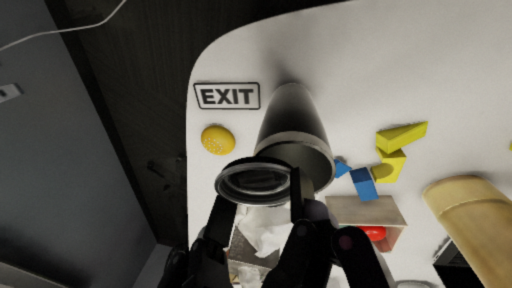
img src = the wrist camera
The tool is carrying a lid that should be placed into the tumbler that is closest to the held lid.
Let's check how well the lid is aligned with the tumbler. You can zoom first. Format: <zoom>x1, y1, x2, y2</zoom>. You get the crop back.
<zoom>160, 68, 380, 288</zoom>
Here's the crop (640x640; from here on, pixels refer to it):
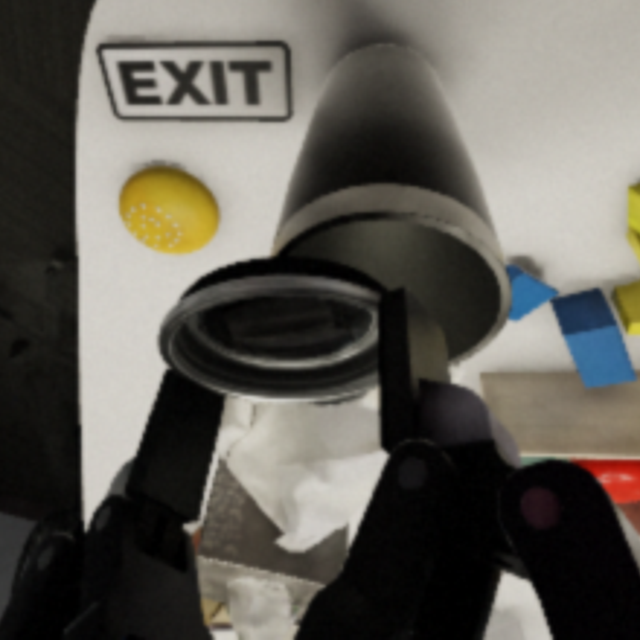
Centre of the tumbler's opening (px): (381, 306)
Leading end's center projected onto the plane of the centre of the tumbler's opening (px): (290, 300)
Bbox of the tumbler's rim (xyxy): [273, 220, 501, 371]
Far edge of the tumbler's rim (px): (370, 370)
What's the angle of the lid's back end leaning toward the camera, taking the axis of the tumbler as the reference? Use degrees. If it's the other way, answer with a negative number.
-10.4
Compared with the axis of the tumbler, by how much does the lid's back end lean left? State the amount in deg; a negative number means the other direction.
-7.6
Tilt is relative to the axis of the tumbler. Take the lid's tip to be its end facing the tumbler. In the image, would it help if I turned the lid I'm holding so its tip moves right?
Yes
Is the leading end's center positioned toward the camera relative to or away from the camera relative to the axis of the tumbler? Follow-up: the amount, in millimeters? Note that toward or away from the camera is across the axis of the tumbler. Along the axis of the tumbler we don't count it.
1.7 mm away
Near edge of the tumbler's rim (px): (396, 219)
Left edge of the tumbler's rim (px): (271, 294)
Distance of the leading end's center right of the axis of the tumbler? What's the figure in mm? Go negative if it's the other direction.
-27.2
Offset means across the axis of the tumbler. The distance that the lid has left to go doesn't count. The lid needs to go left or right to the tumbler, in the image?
Right
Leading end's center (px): (287, 318)
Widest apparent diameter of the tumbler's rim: 228 px
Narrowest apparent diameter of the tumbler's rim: 150 px
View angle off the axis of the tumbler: 48.7°
